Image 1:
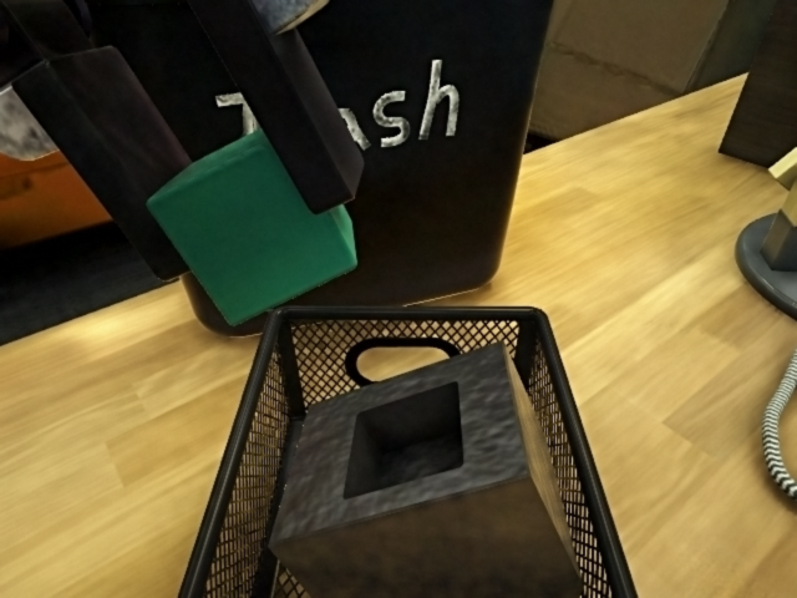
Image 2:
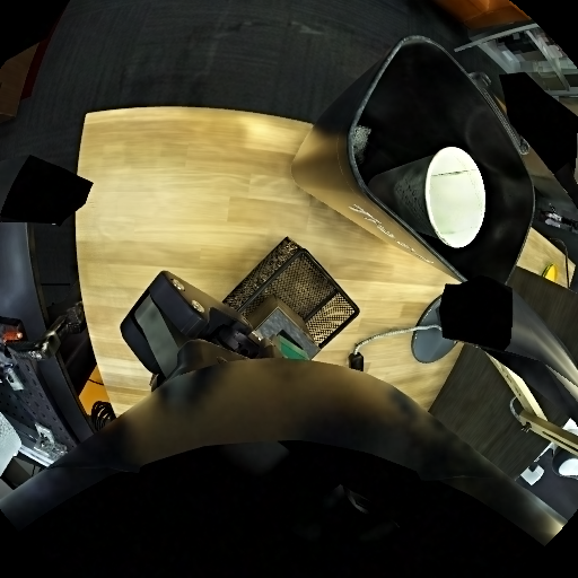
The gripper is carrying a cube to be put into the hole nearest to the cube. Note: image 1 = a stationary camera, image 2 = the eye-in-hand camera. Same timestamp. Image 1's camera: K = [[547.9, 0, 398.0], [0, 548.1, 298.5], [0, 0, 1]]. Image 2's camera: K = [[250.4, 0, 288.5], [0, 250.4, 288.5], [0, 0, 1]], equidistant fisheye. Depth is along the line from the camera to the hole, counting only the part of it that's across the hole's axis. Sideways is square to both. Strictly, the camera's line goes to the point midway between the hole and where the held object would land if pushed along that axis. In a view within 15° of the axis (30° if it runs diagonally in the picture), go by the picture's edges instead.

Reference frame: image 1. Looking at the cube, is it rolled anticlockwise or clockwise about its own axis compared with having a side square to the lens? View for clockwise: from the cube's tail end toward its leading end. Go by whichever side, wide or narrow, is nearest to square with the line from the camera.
Clockwise

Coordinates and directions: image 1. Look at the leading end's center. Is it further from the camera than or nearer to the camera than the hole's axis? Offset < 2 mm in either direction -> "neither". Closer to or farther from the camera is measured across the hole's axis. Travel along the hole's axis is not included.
Further

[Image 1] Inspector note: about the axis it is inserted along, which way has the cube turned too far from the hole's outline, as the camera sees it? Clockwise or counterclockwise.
counterclockwise

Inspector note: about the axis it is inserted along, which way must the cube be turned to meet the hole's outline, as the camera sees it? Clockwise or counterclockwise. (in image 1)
clockwise

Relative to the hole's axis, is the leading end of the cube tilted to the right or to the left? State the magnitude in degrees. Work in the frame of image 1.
Right, 0.1°
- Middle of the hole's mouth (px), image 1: [404, 436]
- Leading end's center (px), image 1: [298, 271]
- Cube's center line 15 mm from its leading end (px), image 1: [257, 204]
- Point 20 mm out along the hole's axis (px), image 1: [364, 370]
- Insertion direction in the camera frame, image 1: [0.42, 0.80, 0.43]
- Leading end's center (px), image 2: [283, 357]
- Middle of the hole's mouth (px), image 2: [282, 349]
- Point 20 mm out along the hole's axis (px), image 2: [282, 354]
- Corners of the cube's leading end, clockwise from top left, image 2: [278, 333], [307, 352], [287, 379], [259, 361]
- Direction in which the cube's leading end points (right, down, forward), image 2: [-0.02, 0.02, 1.00]
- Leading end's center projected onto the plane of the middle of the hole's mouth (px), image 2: [283, 345]
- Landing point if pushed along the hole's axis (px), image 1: [394, 430]

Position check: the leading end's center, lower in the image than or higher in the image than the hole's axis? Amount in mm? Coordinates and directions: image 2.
Higher, 3.9 mm
